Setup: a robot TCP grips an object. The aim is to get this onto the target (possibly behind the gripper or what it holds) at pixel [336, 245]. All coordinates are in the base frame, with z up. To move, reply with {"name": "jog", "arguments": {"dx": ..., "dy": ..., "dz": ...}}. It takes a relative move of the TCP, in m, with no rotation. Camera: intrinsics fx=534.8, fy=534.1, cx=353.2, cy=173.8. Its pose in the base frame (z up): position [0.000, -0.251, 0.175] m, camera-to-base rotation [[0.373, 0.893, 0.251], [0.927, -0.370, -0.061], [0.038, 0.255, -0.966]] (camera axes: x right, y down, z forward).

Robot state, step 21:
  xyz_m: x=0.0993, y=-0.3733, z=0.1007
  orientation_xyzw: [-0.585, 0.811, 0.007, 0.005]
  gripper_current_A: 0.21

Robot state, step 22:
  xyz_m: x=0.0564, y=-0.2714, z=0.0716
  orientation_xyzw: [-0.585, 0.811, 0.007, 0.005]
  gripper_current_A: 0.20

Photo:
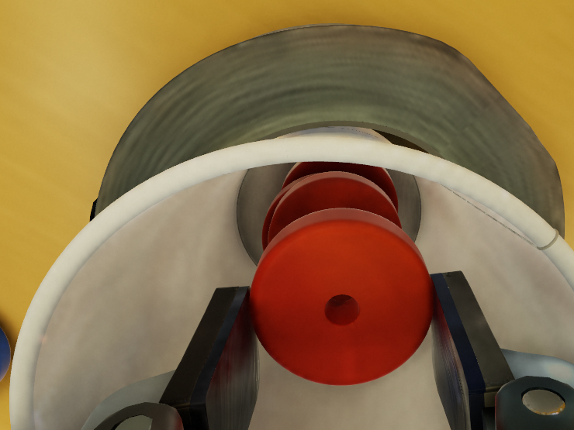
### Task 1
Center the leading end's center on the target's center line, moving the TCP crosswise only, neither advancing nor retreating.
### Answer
{"name": "jog", "arguments": {"dx": 0.0021, "dy": -0.0020, "dz": 0.0000}}
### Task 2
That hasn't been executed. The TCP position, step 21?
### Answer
x=0.0993, y=-0.3733, z=0.1007
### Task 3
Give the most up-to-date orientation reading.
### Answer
[-0.585, 0.811, 0.007, 0.005]
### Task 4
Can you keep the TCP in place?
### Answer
{"name": "jog", "arguments": {"dx": 0.0000, "dy": 0.0000, "dz": 0.0000}}
